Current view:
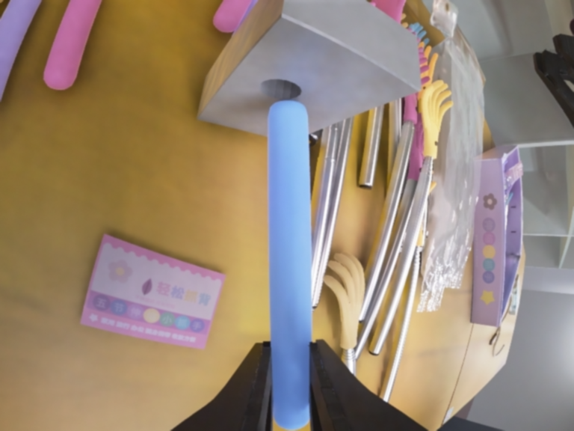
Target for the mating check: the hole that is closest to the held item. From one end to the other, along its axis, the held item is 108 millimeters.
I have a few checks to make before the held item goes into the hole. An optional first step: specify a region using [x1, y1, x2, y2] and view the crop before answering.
[180, 30, 410, 260]
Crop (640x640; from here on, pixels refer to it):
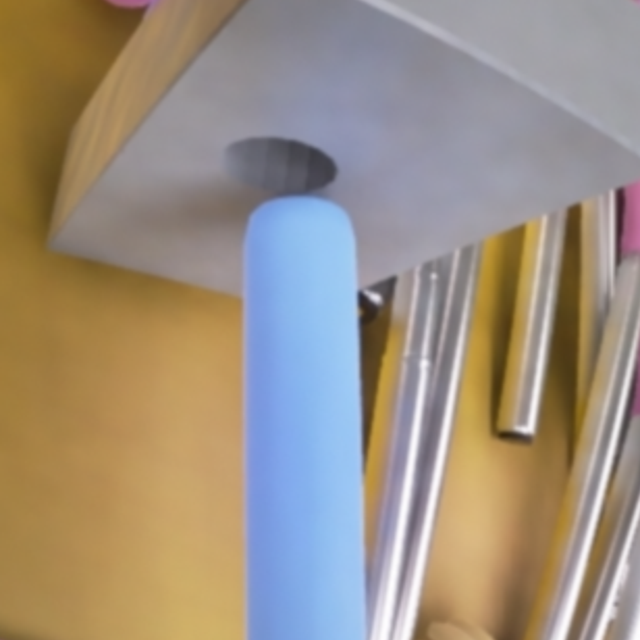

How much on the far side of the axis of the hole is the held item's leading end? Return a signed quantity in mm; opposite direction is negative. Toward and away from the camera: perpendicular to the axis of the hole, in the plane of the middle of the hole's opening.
4.2

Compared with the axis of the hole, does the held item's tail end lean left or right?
right
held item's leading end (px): (298, 214)
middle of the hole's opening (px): (278, 166)
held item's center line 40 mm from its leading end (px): (304, 559)
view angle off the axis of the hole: 62.0°
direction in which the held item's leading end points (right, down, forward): [-0.01, -1.00, 0.07]

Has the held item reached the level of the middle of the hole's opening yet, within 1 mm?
no
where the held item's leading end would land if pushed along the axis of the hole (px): (302, 185)
